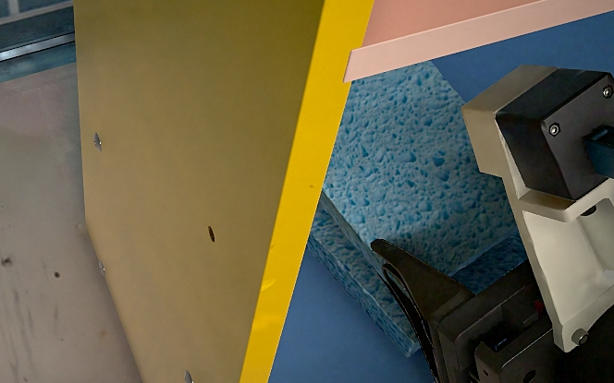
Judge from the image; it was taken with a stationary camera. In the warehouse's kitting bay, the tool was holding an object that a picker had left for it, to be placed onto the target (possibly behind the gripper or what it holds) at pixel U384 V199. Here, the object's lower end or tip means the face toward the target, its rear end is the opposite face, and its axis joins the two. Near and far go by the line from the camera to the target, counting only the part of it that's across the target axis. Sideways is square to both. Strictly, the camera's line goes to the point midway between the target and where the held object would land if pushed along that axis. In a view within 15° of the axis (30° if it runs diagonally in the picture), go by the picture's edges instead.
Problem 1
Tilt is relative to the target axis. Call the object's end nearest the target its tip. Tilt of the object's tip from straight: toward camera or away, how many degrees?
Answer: Away, 11°
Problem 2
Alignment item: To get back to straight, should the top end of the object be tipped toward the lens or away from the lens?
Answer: The top end should be tipped 11° away from the lens.
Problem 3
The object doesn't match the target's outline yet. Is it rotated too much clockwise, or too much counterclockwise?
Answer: It's rotated too much clockwise.
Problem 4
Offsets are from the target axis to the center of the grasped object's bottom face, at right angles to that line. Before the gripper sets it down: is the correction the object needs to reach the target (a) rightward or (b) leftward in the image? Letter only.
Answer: a
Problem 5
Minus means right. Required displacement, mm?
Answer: -6.1 mm
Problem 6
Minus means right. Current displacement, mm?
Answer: 6.1 mm
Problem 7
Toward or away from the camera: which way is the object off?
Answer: Away from the camera
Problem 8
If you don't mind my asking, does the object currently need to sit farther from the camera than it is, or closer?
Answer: closer
